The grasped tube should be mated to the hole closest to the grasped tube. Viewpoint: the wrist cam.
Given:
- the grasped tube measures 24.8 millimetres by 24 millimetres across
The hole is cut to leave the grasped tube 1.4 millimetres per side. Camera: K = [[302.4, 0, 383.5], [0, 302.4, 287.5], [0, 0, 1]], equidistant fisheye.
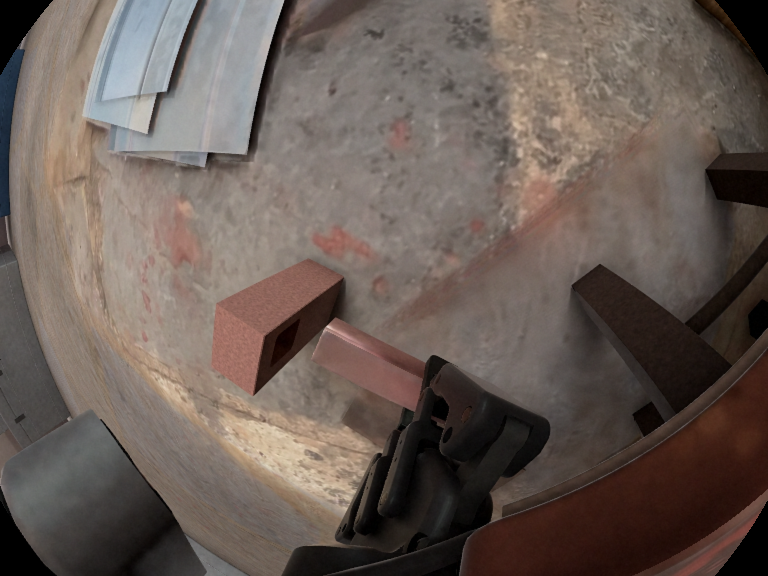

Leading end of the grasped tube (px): (323, 338)
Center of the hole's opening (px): (285, 342)
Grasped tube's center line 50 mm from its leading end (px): (396, 375)
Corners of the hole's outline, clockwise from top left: (277, 336), (301, 316), (292, 348), (269, 369)
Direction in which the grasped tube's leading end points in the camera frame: [-0.89, -0.45, 0.03]
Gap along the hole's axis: 19.2 mm
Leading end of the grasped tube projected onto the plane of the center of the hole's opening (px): (297, 323)
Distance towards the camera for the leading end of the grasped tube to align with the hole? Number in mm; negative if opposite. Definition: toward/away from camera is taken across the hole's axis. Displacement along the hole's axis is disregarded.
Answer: +1.6
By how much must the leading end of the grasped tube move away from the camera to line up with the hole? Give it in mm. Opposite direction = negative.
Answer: -1.6
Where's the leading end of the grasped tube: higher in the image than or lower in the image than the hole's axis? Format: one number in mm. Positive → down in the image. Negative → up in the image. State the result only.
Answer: -14.2
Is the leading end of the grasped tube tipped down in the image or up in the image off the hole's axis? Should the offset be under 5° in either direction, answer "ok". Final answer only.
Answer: ok
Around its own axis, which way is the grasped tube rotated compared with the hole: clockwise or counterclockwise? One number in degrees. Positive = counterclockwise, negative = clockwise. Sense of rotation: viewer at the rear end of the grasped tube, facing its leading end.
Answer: -10
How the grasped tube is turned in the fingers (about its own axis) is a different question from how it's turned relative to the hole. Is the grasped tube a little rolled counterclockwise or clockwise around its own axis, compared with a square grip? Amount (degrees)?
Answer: Clockwise, 11°
